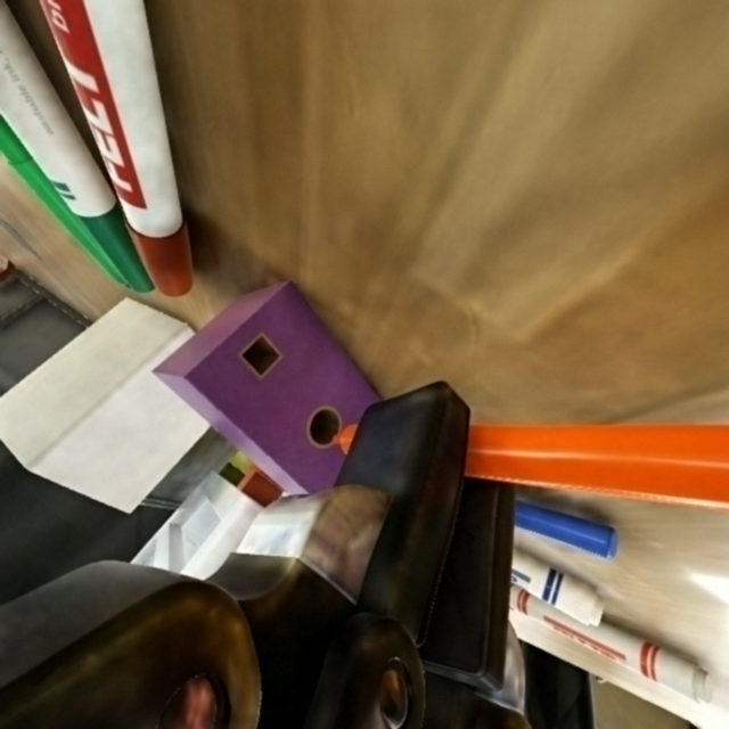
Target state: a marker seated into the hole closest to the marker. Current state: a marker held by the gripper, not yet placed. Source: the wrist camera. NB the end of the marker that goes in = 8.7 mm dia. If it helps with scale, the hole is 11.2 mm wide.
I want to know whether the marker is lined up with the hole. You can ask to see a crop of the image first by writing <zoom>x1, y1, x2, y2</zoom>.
<zoom>250, 360, 370, 480</zoom>
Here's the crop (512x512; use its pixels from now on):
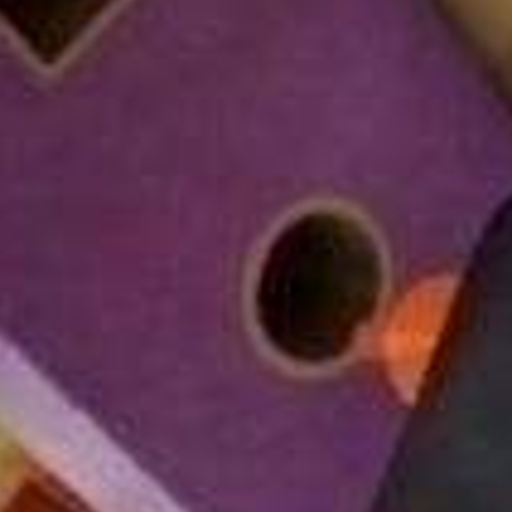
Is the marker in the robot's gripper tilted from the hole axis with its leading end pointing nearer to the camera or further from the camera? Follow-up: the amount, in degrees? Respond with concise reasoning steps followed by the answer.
Leading end at x=362, y=337
10 mm back along its center line: x=446, y=343
If it were straight, that would be at x=455, y=365
The difference has a component of 13.8 px nearer to the camera
At about 11.82 px/mm, that's 13.8 / 11.82 = 1.2 mm
Its tail end leans asin(1.2 / 10) = 7° that way, so its leading end points further from the camera
Final answer: 7° further
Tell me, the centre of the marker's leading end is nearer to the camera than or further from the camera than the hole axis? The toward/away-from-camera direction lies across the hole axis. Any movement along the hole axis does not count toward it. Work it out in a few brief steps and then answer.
Leading end at x=362, y=337, hole at x=320, y=287
Gap along the axis ≈ 9.1 mm
Pushed straight in, it lands at x=288, y=314
Its miss has a component of 23.1 px nearer to the camera
Scale that way ≈ 11.03 px/mm
Offset = 23.1 / 11.03 = 2.1 mm
Final answer: nearer
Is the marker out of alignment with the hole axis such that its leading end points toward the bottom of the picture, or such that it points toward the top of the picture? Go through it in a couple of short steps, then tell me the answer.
Leading end at x=362, y=337
10 mm back along its center line: x=446, y=343
If it were straight, that would be at x=455, y=365
The difference has a component of 18.9 px toward the top of the picture
At about 16.29 px/mm, that's 18.9 / 16.29 = 1.2 mm
Its tail end leans asin(1.2 / 10) = 7° that way, so its leading end points toward the bottom of the picture
Final answer: down
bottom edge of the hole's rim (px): x=298, y=363
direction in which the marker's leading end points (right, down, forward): [-0.60, 0.13, 0.79]
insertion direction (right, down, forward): [-0.66, -0.02, 0.75]
